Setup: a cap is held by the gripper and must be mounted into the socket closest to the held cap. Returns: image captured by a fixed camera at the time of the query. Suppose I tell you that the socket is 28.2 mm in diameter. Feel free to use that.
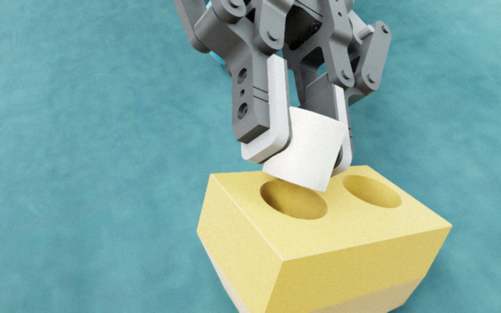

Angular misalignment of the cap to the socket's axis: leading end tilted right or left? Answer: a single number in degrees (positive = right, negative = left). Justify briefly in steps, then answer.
Leading end at [293, 181]
20 mm back along its center line: [310, 131]
If it were straight, that would be at [309, 133]
The difference has a component of 0.0 px right
At about 2.72 px/mm, that's 0.0 / 2.72 = 0.0 mm
Its tail end leans asin(0.0 / 20) = 0° that way
So: 0
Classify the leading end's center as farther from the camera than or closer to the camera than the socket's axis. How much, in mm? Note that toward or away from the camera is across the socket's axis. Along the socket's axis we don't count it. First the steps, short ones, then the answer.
Leading end at [293, 181], socket at [293, 198]
Gap along the axis ≈ 9.5 mm
Pushed straight in, it lands at [286, 201]
Its miss has a component of 5.4 px closer to the camera
Scale that way ≈ 1.2 px/mm
Offset = 5.4 / 1.2 = 4.5 mm
So: closer, 4.5 mm
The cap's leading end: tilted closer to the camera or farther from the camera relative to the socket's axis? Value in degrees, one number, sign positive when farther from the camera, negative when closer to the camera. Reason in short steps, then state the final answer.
If it were straight, the cap would be seen about 64° from end-on
It's seen about 86° from end-on
Its tail end leans 86 - 64 = 22° farther from the camera, so its leading end points closer to the camera
So: -22
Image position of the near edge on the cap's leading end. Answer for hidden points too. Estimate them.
[292, 183]
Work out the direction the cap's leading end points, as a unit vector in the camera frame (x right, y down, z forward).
[-0.32, 0.95, 0.04]
